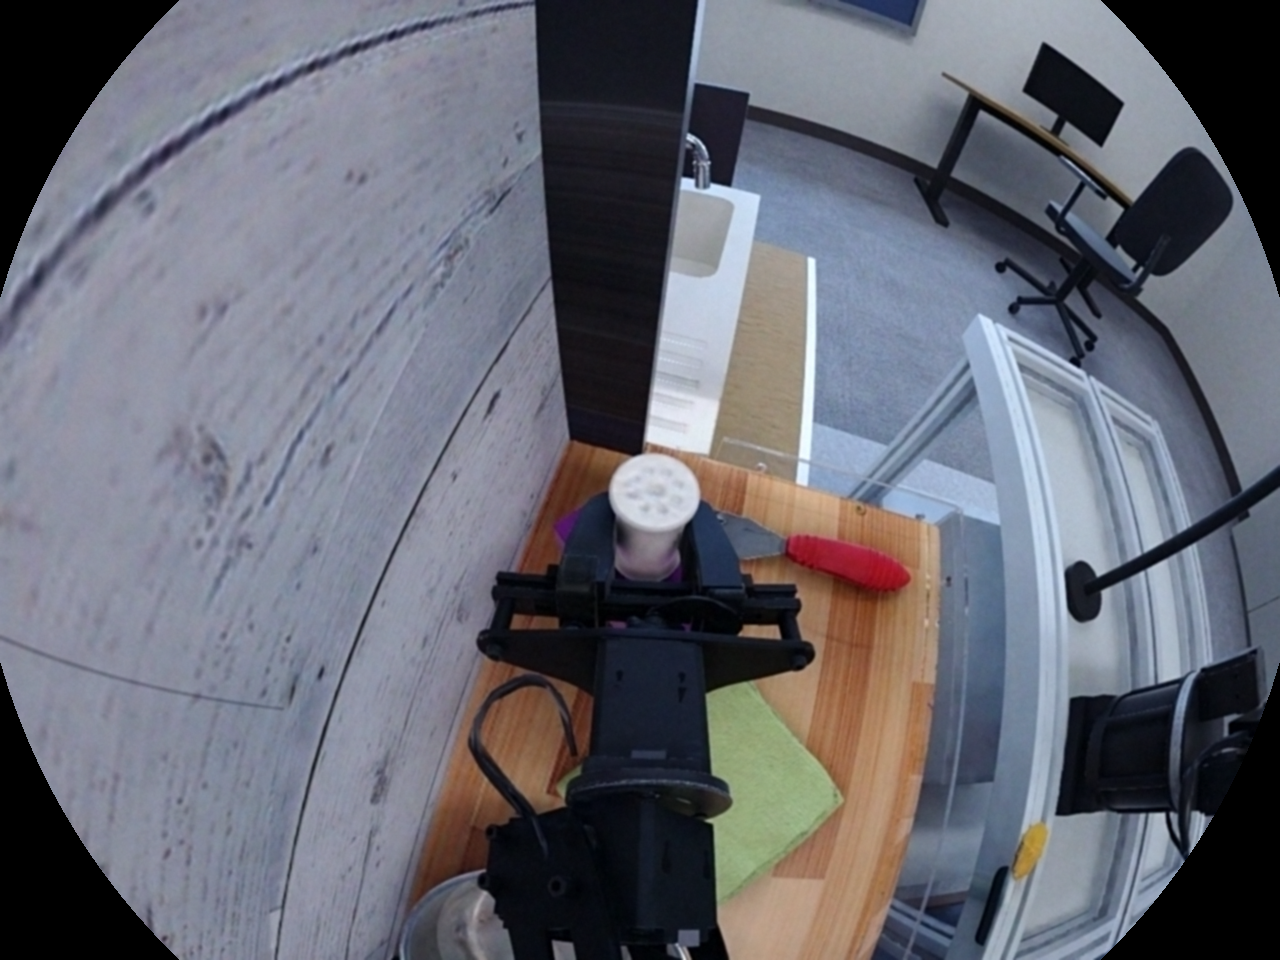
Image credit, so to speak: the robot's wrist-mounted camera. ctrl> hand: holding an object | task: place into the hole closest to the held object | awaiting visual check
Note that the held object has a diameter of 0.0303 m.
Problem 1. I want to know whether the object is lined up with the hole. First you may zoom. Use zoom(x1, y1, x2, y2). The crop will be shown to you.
zoom(570, 450, 750, 630)
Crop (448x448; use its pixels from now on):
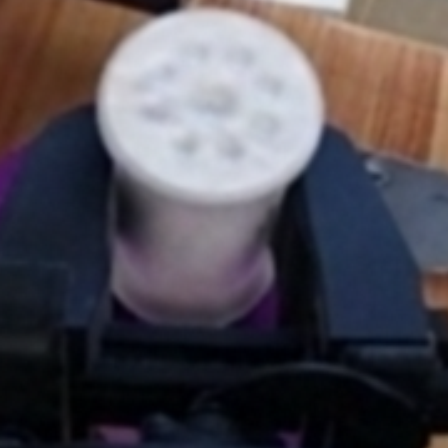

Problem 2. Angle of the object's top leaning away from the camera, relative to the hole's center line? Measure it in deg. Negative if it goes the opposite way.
+4

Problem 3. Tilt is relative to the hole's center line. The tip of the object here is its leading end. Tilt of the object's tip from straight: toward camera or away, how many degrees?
Toward, 4°

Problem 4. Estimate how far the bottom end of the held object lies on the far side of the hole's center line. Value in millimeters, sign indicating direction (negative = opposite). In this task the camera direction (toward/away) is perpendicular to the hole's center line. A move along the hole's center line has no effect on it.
-2

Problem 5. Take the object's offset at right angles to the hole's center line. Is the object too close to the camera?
Yes.
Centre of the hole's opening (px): [190, 243]
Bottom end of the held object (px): [188, 250]
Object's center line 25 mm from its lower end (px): [198, 185]
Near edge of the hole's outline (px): [170, 332]
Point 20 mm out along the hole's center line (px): [199, 200]
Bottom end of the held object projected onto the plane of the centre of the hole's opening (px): [187, 255]
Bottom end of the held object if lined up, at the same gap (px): [191, 237]
